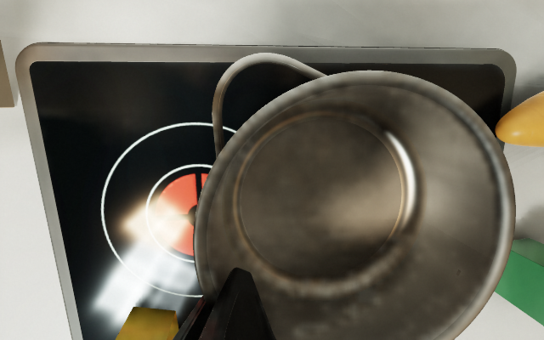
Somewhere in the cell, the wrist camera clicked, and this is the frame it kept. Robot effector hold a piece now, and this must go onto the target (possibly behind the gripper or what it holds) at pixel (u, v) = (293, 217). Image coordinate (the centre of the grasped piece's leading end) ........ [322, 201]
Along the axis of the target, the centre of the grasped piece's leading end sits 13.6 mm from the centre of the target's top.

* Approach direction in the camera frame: [-0.12, -0.21, 0.97]
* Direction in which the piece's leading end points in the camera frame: [-0.09, -0.18, 0.98]
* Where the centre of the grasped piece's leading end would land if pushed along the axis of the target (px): [316, 194]
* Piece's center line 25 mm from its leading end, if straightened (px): [339, 218]
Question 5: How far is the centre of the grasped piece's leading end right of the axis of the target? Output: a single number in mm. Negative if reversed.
14
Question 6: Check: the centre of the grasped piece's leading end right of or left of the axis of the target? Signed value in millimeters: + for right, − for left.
14
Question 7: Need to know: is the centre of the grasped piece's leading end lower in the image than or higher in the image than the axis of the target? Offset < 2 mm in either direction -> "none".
Higher
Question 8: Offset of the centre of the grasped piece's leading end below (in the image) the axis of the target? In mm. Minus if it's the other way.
-14
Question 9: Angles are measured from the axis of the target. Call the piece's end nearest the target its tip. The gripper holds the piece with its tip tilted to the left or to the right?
The tip is tilted to the right.
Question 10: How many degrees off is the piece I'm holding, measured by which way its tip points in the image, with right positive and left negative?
2°
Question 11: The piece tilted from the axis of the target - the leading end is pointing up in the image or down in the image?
Down
